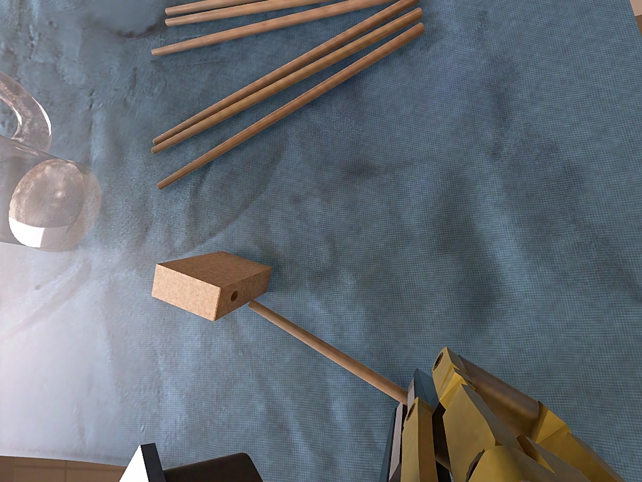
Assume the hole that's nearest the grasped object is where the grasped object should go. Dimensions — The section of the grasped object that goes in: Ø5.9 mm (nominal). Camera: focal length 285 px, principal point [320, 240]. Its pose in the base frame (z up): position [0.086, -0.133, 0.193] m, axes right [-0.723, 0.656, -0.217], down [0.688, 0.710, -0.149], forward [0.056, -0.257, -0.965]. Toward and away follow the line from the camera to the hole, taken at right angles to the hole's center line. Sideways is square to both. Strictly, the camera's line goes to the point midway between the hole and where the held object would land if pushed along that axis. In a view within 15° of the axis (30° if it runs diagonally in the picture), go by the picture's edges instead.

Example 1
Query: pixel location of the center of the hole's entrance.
[234, 296]
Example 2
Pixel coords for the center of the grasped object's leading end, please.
[250, 302]
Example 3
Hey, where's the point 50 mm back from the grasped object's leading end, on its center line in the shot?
[325, 348]
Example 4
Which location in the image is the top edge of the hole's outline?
[236, 290]
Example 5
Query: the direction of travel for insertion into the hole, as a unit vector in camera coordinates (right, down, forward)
[-0.93, -0.27, 0.25]
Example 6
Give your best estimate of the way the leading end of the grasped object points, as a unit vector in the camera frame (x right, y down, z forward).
[-0.87, -0.48, 0.15]
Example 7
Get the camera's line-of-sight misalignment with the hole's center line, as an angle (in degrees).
63°
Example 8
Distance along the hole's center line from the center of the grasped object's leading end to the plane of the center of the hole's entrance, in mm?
6.7 mm
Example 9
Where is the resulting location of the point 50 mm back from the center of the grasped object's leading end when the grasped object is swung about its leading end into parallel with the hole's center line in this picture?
[330, 333]
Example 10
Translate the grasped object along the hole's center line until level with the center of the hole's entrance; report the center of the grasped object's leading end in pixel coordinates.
[240, 299]
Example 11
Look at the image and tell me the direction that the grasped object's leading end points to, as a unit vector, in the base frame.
[0.31, -0.94, 0.12]
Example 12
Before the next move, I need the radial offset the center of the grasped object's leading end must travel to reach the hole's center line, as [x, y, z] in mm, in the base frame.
[-1.8, -1.0, 8.4]
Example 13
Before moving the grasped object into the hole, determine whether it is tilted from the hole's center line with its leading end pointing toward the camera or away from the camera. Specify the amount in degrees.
Toward, 9°
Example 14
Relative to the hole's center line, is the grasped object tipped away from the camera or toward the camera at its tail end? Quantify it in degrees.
Away, 9°
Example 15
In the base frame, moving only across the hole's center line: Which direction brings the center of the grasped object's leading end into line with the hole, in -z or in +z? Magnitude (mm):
+z, 8.4 mm
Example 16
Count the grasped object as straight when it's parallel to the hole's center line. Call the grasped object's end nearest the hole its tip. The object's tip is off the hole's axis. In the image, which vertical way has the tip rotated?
Up
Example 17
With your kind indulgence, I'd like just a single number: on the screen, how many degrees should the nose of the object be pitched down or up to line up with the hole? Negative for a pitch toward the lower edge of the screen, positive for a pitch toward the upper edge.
-10°
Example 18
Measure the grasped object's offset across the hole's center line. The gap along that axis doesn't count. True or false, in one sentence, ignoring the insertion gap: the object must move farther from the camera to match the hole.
False, it must not move farther from the camera.
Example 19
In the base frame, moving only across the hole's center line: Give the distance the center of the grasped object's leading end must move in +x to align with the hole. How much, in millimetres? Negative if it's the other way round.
-1.8
